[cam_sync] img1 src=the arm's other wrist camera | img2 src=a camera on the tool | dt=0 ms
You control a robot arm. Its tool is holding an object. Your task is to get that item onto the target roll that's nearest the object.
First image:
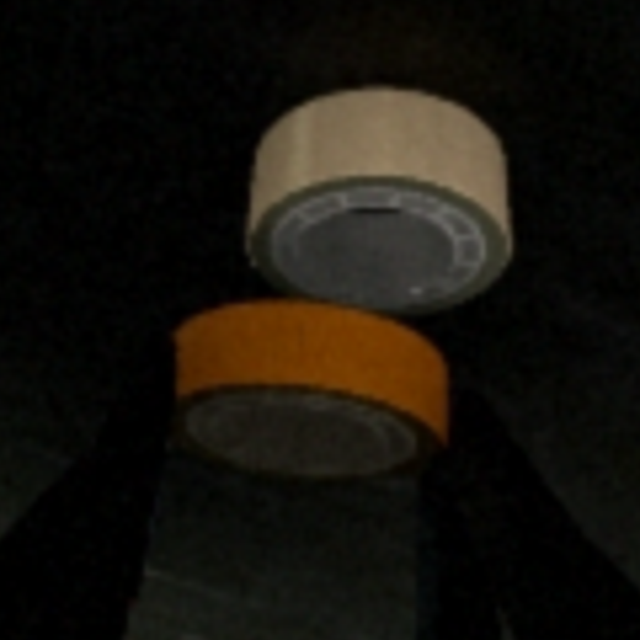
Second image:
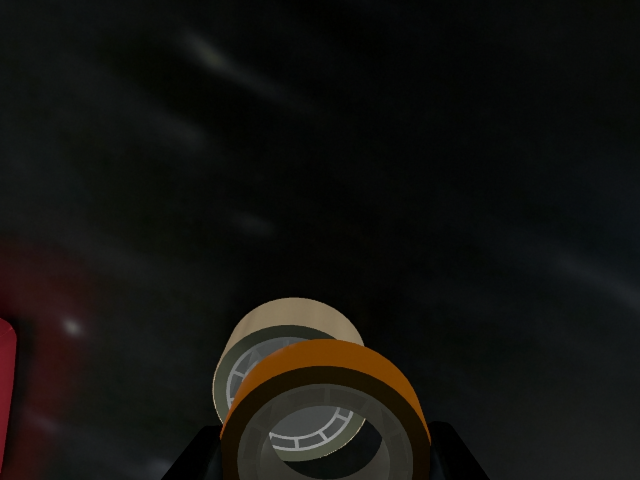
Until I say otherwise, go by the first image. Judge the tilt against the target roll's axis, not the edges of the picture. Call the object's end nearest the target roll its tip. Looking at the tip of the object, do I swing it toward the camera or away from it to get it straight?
Away

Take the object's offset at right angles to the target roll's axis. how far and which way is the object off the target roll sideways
10.5 mm left

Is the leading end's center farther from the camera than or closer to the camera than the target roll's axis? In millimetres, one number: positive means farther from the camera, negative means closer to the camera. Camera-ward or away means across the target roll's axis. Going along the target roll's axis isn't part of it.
2.7

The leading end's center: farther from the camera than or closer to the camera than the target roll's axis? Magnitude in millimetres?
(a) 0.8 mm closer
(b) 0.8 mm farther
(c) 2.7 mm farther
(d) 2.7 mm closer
c
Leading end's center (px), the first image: [304, 362]
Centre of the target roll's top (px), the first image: [375, 252]
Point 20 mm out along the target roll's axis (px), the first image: [373, 360]
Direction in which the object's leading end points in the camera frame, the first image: [0.14, -0.85, 0.51]
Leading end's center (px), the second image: [325, 428]
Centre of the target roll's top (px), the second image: [291, 396]
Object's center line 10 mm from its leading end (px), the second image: [325, 457]
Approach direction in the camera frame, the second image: [0.03, -0.27, 0.96]
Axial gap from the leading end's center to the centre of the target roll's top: 19.6 mm
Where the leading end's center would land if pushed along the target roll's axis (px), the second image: [327, 379]
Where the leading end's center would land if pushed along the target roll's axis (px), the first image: [310, 258]
